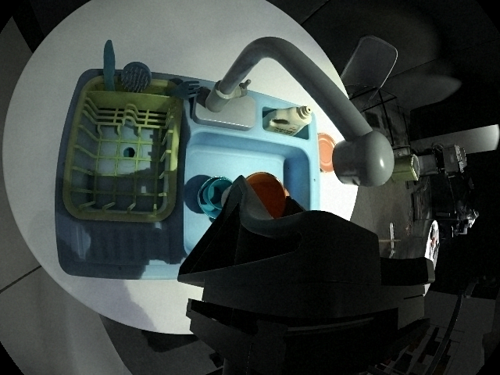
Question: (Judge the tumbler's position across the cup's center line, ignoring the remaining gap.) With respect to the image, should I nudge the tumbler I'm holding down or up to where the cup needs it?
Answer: up

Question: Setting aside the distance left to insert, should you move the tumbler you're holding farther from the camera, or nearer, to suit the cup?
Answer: Farther
